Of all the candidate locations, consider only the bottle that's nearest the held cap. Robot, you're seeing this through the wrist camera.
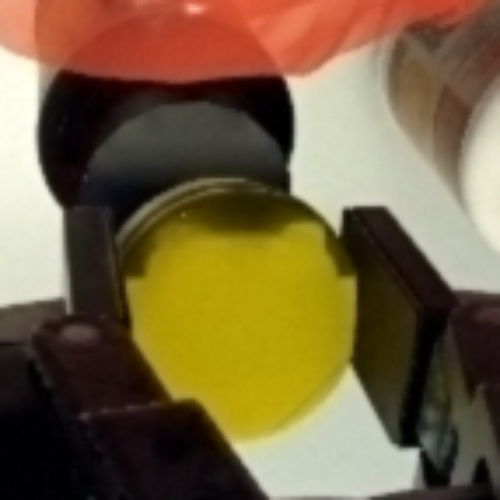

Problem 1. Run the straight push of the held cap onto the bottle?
Not yet. Tilt the held cap's back end 6.7° left and 17.8° away from the camera, pivoting on its leading end. Shift the held cap 1 mm left and 12 mm towards the camera. Then push it straight on.
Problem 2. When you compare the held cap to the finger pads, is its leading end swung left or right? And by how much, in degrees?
0.1° left
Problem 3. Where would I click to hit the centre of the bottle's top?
[187, 203]
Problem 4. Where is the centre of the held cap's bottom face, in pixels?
[219, 300]
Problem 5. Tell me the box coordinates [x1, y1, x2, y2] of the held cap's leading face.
[96, 177, 336, 417]
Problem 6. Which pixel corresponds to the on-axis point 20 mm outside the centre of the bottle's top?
[204, 262]
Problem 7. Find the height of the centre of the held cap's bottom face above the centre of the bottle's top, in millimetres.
13
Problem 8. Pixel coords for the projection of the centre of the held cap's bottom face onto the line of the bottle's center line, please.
[197, 239]
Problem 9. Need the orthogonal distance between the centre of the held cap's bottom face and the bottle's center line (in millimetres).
12
